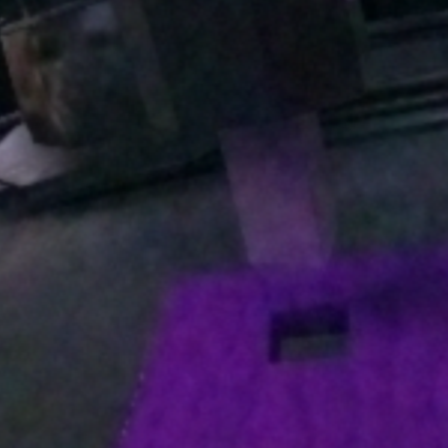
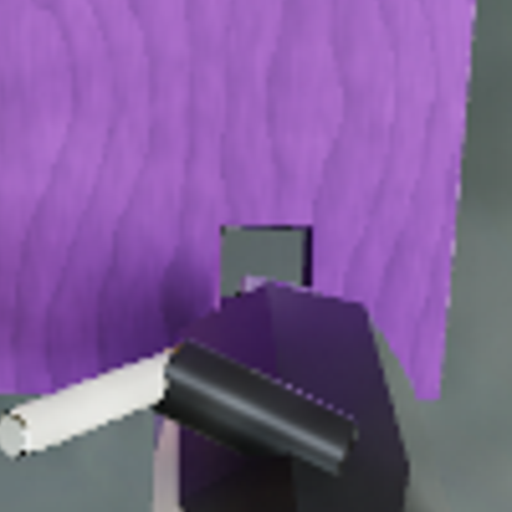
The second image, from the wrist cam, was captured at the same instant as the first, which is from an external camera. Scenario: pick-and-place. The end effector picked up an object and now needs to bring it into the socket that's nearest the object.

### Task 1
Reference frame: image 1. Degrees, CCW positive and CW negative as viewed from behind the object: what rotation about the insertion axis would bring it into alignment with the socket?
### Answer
12.2°
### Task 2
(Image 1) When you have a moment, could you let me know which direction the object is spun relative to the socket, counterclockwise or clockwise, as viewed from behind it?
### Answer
Clockwise
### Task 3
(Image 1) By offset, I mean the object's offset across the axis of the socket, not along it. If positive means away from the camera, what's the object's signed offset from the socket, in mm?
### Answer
+1.5 mm
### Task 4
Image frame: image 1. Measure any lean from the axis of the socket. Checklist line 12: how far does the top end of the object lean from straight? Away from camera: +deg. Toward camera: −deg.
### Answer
3.8°
